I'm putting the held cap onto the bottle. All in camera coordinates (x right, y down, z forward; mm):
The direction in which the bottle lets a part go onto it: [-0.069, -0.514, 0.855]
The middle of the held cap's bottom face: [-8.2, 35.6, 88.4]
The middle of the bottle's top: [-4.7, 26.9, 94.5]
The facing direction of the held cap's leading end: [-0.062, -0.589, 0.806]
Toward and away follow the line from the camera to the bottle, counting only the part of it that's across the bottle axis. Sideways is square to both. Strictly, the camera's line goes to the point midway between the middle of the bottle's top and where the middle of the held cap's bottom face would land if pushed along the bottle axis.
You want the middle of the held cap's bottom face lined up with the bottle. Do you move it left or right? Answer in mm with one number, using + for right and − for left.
4

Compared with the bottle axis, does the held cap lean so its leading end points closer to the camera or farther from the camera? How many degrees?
5° closer

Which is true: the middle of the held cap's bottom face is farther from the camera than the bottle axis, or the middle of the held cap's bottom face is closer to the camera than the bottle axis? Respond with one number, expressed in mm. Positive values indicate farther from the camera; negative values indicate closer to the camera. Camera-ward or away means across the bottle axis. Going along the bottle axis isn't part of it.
4
